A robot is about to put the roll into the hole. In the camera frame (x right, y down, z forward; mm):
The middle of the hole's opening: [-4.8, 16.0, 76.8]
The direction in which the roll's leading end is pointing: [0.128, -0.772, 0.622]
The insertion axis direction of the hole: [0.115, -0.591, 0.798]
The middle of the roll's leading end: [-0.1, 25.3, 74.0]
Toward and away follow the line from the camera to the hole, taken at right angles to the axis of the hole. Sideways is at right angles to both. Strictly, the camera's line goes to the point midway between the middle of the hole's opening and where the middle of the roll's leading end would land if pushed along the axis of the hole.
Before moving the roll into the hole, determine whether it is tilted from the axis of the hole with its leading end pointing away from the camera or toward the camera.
toward
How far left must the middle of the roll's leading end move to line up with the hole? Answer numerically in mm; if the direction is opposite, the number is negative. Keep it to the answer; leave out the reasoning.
6.3
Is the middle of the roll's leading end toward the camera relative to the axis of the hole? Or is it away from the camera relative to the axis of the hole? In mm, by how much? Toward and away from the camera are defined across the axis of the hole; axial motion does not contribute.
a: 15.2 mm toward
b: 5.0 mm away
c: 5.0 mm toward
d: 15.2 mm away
b
